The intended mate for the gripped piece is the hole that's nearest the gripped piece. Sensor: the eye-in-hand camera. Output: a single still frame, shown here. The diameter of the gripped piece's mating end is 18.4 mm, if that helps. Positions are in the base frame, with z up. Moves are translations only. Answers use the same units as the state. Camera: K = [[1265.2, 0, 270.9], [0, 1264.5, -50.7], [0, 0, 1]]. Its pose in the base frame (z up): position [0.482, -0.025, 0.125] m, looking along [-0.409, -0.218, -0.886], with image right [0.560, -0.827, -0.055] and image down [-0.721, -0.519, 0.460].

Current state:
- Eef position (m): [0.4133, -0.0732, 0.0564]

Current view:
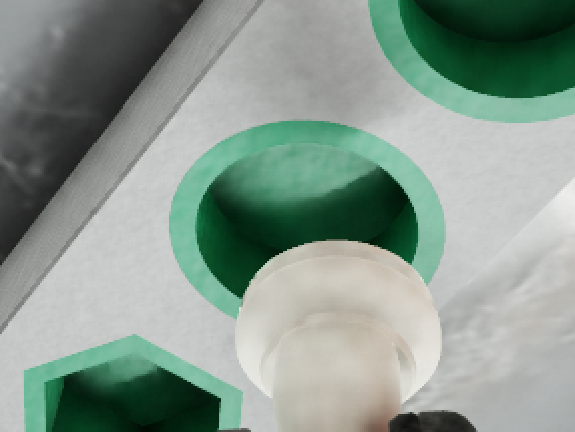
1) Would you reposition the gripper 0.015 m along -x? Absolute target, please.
[0.3983, -0.0732, 0.0564]
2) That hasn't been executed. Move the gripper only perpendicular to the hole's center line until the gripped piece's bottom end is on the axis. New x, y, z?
[0.4067, -0.0736, 0.0564]
